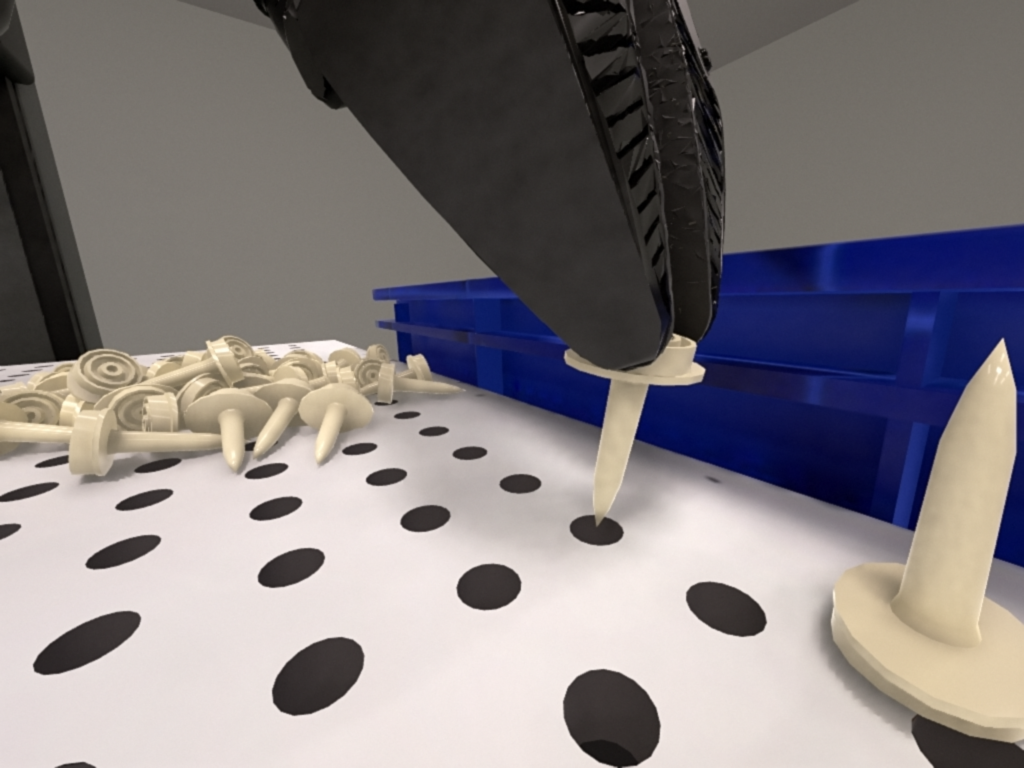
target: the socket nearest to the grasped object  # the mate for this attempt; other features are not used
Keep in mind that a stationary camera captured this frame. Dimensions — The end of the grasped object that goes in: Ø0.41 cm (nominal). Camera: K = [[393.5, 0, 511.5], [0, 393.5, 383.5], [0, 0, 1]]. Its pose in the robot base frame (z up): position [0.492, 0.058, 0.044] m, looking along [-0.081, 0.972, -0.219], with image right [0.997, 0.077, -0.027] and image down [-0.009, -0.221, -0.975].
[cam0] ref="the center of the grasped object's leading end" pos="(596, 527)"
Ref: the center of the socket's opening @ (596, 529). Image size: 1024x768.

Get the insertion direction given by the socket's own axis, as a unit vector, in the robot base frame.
[0.00, 0.00, -1.00]
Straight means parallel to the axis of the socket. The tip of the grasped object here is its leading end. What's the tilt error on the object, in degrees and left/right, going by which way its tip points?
9° left
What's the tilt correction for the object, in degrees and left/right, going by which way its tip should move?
9° right
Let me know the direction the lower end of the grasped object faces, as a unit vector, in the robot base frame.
[-0.15, 0.10, -0.98]
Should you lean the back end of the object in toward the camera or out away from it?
away
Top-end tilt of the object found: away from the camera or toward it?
The top end is tilted 5° toward the camera.
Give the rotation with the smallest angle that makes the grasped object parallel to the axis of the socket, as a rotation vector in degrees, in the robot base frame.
[-6, -9, 0]
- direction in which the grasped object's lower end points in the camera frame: [-0.12, 0.94, 0.33]
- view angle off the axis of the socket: 57°
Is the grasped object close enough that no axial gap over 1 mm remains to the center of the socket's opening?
yes
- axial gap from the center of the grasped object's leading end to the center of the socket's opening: 0.4 mm
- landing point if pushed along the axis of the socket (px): (596, 529)
